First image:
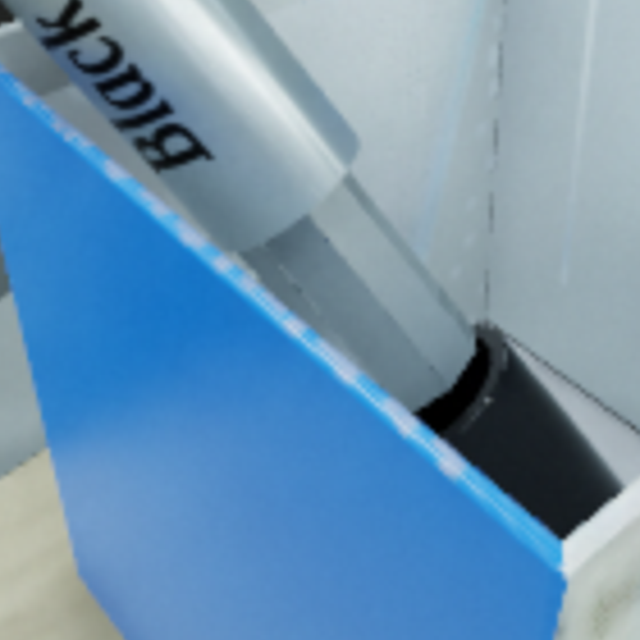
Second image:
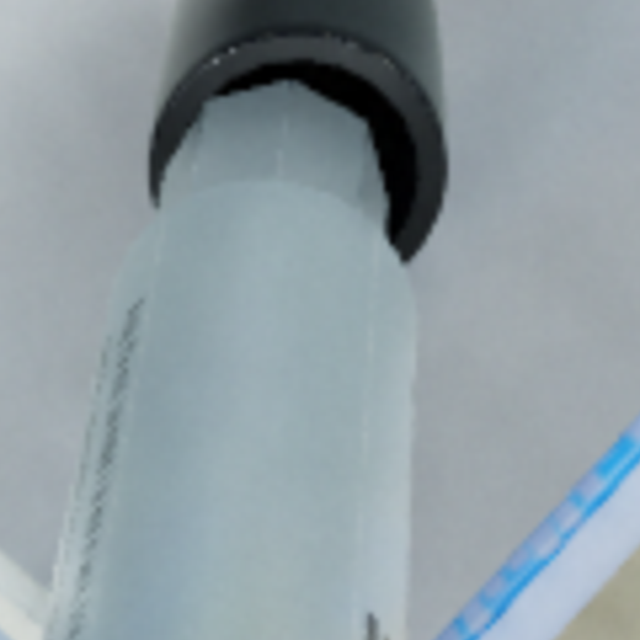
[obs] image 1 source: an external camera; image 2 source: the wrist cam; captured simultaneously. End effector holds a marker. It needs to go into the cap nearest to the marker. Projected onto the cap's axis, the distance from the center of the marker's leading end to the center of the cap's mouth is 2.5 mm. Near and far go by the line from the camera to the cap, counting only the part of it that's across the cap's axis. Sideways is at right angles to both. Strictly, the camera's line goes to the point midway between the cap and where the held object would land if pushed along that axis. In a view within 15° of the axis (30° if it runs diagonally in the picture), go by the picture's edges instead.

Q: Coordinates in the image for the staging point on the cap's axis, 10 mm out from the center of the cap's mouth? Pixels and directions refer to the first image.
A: (384, 336)
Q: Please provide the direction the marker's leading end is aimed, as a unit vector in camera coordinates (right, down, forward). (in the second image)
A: [0.11, -0.52, 0.85]
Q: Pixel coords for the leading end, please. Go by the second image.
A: (275, 186)
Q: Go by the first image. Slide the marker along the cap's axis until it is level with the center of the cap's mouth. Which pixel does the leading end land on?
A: (435, 381)
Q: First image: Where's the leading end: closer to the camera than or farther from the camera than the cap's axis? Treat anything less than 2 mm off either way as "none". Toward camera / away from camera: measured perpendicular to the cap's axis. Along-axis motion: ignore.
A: none
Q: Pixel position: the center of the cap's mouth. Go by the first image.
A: (432, 390)
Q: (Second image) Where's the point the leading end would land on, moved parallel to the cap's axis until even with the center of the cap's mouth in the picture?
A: (276, 173)
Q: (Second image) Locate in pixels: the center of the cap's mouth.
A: (297, 175)
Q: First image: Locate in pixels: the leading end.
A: (423, 368)
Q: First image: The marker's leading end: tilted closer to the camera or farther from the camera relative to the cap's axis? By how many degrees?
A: Closer, 0.5°
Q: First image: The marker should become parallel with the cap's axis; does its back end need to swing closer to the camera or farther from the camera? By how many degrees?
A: Closer, 0.5°
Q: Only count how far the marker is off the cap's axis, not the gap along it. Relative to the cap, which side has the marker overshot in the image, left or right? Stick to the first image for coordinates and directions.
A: Right
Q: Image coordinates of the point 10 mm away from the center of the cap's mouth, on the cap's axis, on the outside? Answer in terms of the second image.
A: (294, 228)
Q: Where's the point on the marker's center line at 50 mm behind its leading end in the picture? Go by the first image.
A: (166, 60)
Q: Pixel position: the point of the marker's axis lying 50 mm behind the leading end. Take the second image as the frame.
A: (238, 479)
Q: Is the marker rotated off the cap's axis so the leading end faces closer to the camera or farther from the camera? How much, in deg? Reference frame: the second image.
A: Farther, 0.9°
